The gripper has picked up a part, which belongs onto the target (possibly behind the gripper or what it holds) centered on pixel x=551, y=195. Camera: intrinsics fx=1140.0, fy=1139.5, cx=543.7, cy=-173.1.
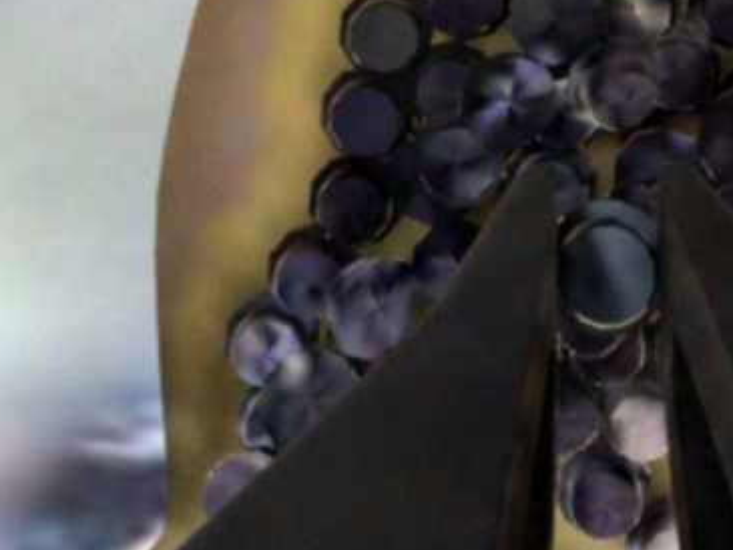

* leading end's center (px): (606, 265)
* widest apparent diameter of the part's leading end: 136 px
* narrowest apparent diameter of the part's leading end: 127 px
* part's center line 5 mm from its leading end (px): (608, 275)
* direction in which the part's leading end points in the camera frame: [0.01, 0.19, 0.98]
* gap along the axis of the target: 0.035 m
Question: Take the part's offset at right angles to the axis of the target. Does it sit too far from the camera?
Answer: No.
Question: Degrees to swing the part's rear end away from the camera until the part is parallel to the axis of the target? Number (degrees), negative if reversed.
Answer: 13
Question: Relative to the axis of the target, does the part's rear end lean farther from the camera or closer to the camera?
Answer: closer
